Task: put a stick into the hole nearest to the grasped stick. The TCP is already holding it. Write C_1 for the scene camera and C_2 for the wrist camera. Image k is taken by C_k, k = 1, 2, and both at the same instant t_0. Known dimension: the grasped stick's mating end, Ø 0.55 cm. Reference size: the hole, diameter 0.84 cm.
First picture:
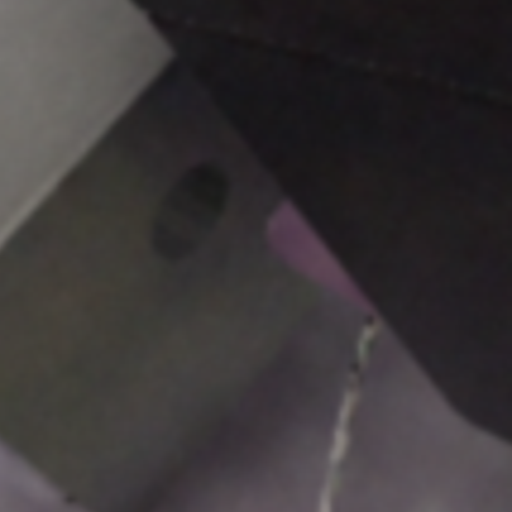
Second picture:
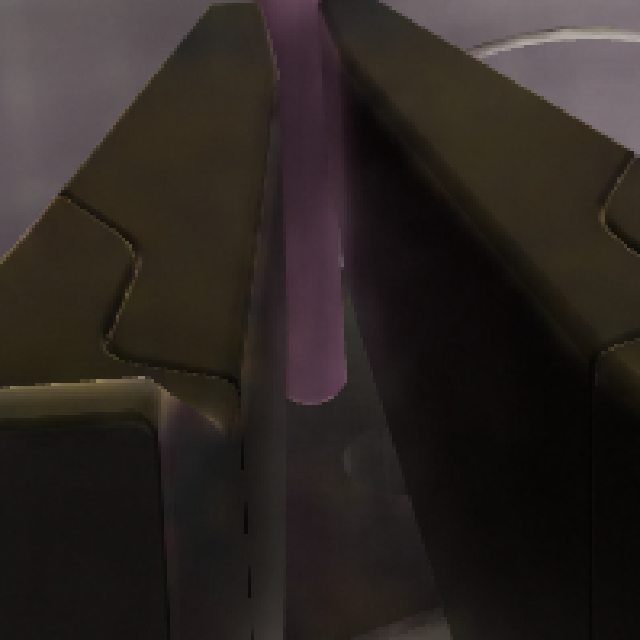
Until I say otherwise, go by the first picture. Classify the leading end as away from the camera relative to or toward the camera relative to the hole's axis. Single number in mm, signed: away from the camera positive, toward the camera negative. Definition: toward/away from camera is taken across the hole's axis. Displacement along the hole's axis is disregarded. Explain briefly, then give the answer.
The first picture: leading end at (282,220), hole at (191,211)
The second picture: leading end at (310,389), hole at (400,459)
Let g be the gap along the axis, d the offset away from the first picture's camera, and s the offset downward in the first picture
s ≈ -3.0 mm
In the first picture it looks 6.5 mm out along the axis: 0.86 g + 0.5 d + 0.01 s = 6.5
In the second picture it looks -6.4 mm across the axis (right is positive): -0.73 d + 0.68 s = -6.4
Solving: g = 4.1 mm, d = 6.0 mm
So: 6.0
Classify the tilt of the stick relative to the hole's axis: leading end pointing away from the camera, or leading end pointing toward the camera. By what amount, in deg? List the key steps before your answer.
If it were straight, the stick would be seen about 64° from end-on
It's seen about 64° from end-on
Its back end leans 64 - 64 = 0°
So: 0 deg
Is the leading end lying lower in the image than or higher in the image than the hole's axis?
higher
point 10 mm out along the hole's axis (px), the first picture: (295,275)
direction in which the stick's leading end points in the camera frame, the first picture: [-0.77, -0.41, 0.49]
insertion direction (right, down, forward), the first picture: [-0.77, -0.42, 0.48]
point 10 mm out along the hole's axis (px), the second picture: (391,322)
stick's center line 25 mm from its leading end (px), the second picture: (291,59)
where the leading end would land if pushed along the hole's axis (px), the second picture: (314,444)
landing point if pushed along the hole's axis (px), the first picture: (243,197)
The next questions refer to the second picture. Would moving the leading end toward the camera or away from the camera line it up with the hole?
toward
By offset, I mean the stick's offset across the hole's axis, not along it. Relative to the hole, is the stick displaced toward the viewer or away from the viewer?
Away from the viewer
